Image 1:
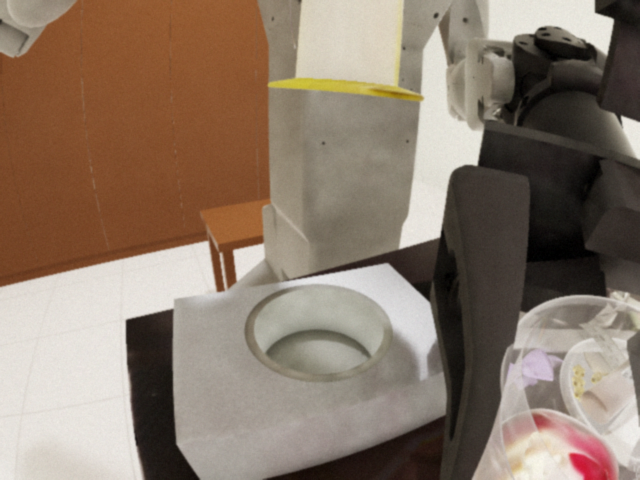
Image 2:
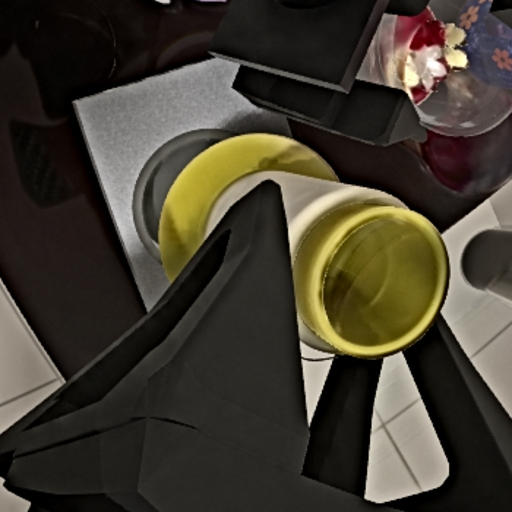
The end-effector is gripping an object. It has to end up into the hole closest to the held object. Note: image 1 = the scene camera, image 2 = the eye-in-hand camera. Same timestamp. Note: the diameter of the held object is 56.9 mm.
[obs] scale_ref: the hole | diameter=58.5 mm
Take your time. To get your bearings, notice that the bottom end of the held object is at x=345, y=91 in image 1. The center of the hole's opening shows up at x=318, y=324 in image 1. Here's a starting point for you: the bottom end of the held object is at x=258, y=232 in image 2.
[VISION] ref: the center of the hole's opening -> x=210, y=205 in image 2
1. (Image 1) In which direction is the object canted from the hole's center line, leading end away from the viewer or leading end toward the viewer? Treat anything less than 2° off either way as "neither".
neither
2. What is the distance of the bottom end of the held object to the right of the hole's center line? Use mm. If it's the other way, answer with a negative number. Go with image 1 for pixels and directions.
+7.3
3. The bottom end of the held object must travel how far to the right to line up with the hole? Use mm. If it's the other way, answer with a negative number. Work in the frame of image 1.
-7.3
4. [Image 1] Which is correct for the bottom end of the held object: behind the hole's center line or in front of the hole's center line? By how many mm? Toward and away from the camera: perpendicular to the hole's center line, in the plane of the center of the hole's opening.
11.2 mm behind
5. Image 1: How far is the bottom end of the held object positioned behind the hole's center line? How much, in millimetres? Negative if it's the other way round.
+11.2
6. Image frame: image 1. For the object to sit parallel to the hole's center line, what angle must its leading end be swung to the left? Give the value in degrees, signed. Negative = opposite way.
-3.1
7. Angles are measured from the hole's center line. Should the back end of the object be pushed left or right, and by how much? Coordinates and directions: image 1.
Left, 3.1°
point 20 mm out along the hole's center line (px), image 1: x=319, y=288
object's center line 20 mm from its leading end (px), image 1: x=350, y=39
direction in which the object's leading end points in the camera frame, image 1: [-0.07, 0.89, 0.46]
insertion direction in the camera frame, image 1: [-0.02, 0.90, 0.44]
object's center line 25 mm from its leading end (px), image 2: x=293, y=246
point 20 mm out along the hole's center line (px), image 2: x=222, y=213
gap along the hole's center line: 97.8 mm
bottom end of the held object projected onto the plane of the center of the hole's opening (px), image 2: x=185, y=187
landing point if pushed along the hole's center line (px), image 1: x=335, y=310
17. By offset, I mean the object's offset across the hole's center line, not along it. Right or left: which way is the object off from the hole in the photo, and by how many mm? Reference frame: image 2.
Left, 10.6 mm
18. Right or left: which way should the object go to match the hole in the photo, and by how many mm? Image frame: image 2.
Right, 10.6 mm
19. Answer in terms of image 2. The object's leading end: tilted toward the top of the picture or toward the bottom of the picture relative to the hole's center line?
down
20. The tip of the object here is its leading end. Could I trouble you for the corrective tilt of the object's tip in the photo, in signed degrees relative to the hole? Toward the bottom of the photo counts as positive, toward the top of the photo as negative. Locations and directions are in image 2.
-3.0°
